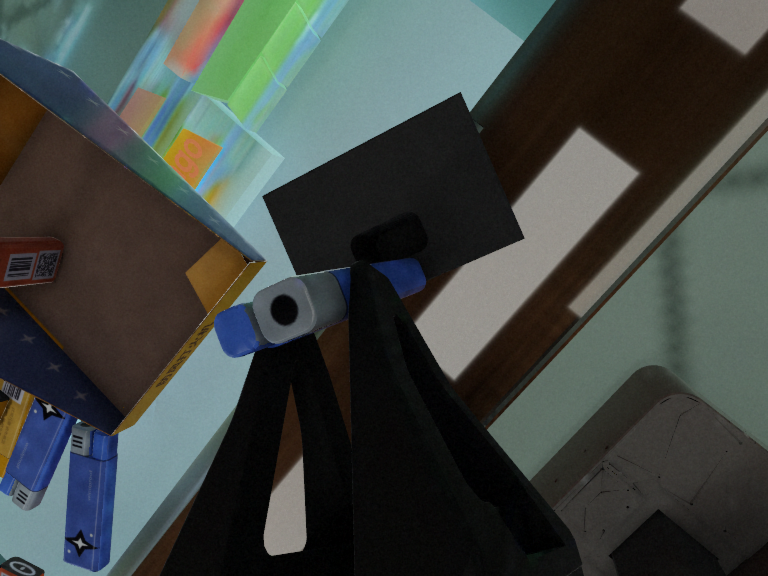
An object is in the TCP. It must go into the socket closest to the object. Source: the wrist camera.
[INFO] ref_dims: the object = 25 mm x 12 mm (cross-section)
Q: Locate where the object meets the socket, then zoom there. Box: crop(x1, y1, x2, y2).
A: crop(230, 160, 520, 450)
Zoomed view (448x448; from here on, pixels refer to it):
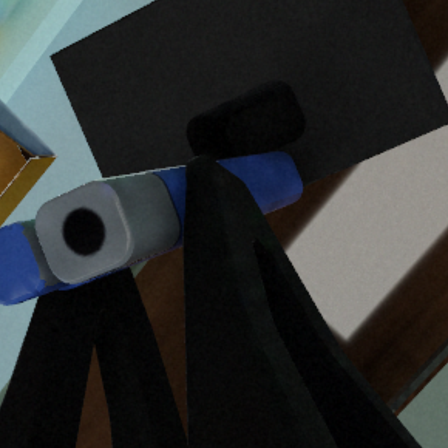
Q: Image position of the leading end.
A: (248, 192)
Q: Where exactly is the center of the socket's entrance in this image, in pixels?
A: (244, 128)
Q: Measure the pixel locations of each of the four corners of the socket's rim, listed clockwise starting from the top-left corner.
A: (180, 123), (285, 73), (311, 133), (205, 181)
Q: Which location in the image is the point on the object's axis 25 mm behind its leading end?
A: (207, 203)
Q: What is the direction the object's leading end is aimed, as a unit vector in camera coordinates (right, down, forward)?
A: [0.33, -0.10, 0.94]
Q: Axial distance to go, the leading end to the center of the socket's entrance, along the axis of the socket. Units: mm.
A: Unclear from nearly end-on: roughly 3 to 24 mm. A look from the side would help.
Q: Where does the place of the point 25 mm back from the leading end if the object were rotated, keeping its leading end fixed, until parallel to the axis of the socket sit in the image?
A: (218, 204)
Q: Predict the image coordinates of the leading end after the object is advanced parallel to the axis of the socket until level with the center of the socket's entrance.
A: (259, 187)
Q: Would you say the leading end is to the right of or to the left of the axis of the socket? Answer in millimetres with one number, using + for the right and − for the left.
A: 3.7
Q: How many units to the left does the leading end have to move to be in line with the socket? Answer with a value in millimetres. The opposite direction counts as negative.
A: 3.7
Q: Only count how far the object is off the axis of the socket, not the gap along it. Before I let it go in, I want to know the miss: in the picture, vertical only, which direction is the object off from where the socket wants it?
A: Down
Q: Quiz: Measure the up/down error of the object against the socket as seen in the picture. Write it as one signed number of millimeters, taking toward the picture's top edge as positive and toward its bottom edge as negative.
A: -14.0 mm
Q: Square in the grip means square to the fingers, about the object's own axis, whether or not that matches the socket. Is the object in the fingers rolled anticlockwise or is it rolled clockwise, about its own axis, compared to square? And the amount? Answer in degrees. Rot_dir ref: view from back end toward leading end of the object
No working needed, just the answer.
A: 1° clockwise
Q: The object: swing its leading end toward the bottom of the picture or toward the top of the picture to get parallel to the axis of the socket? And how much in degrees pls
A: 0°
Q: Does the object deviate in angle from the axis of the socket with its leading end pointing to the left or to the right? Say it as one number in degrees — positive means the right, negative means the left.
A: 5
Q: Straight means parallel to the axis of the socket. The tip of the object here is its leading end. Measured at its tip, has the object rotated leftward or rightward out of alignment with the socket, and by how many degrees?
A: Rightward, 5°
